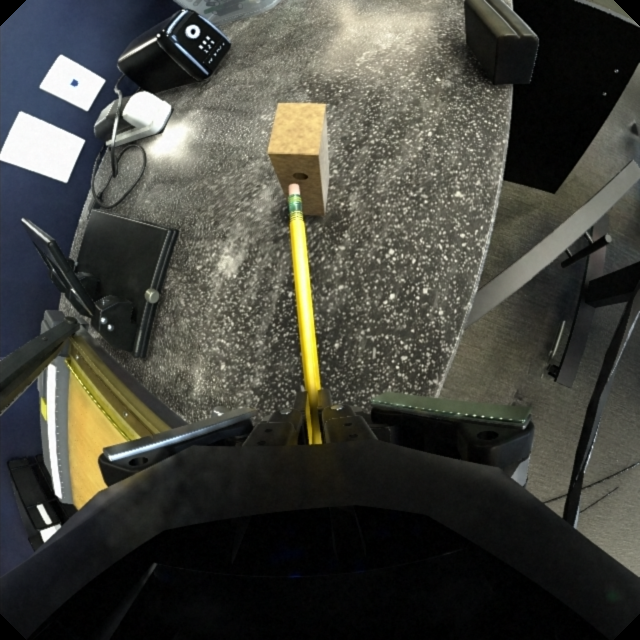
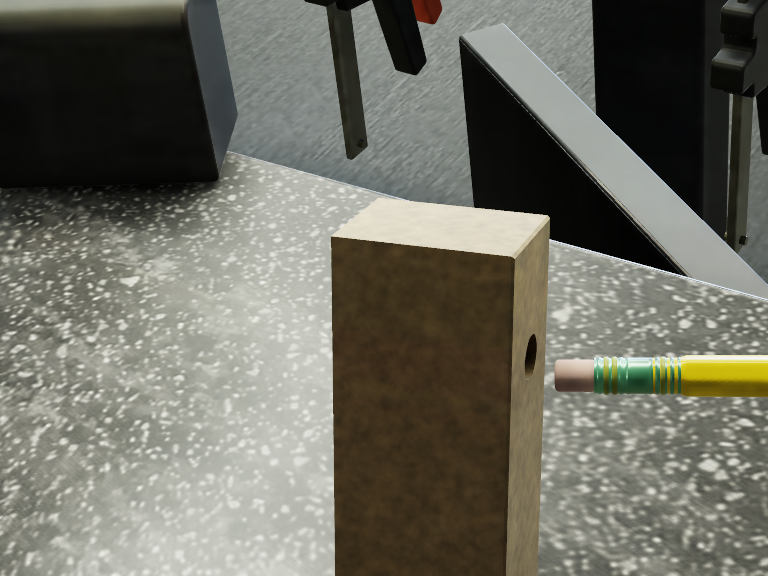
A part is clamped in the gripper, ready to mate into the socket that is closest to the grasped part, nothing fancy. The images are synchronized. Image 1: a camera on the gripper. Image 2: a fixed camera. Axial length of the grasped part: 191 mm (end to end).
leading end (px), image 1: (293, 185)
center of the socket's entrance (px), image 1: (300, 176)
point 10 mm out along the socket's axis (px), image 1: (298, 191)
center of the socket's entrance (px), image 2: (530, 357)
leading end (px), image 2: (554, 375)
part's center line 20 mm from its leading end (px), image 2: (660, 375)
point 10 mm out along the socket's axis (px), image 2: (581, 363)
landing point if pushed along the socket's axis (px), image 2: (526, 371)
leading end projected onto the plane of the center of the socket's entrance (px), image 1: (294, 177)
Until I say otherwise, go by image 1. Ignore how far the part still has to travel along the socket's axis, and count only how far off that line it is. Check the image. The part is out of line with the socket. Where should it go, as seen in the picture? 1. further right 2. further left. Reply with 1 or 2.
1
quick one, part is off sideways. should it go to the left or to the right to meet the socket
to the right
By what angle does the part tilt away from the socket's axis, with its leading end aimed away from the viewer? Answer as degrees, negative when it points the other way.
5.4
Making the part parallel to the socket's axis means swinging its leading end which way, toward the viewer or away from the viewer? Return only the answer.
toward
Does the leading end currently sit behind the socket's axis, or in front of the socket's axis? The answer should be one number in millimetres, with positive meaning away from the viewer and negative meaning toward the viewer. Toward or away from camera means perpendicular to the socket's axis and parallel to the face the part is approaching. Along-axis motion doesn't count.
2
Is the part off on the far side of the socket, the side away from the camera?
Yes
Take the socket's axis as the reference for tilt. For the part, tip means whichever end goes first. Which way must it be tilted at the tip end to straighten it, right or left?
right
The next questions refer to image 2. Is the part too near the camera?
Yes
